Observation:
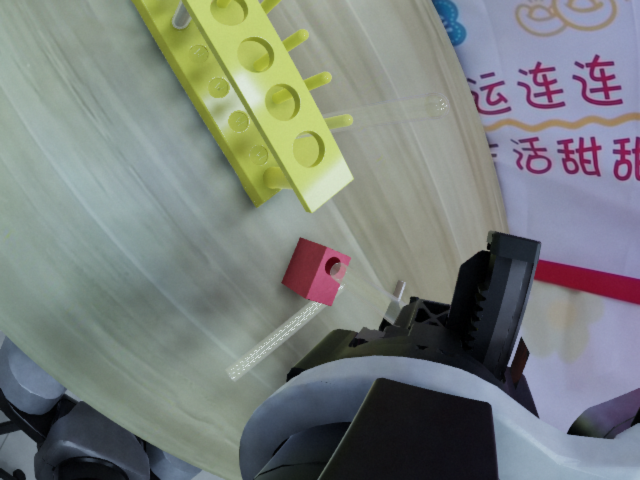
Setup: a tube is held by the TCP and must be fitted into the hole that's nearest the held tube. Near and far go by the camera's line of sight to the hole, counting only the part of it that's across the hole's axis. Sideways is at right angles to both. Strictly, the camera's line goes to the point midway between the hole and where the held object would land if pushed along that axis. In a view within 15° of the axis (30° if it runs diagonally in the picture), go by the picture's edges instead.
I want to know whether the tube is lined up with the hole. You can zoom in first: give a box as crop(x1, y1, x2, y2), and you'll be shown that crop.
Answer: crop(310, 230, 410, 330)
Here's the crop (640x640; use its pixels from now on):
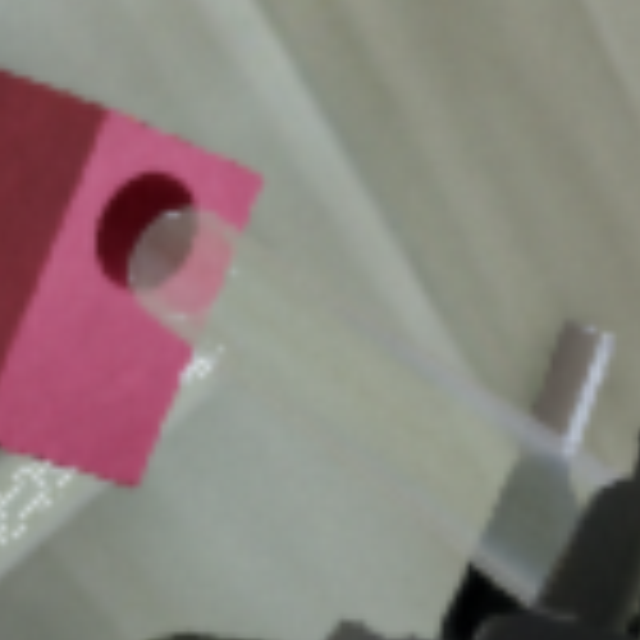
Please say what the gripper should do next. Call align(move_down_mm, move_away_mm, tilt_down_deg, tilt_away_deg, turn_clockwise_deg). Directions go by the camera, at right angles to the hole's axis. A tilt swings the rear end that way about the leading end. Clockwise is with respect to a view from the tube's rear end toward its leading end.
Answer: align(-2.0, 0.9, -5, 14, 0)
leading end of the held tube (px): (184, 265)
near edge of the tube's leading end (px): (135, 242)
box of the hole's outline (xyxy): [95, 171, 197, 291]
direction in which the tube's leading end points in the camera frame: [-0.31, -0.17, 0.94]
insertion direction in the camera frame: [-0.54, -0.18, 0.82]
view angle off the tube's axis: 26°
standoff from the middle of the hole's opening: 11 mm
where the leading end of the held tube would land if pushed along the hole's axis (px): (136, 244)
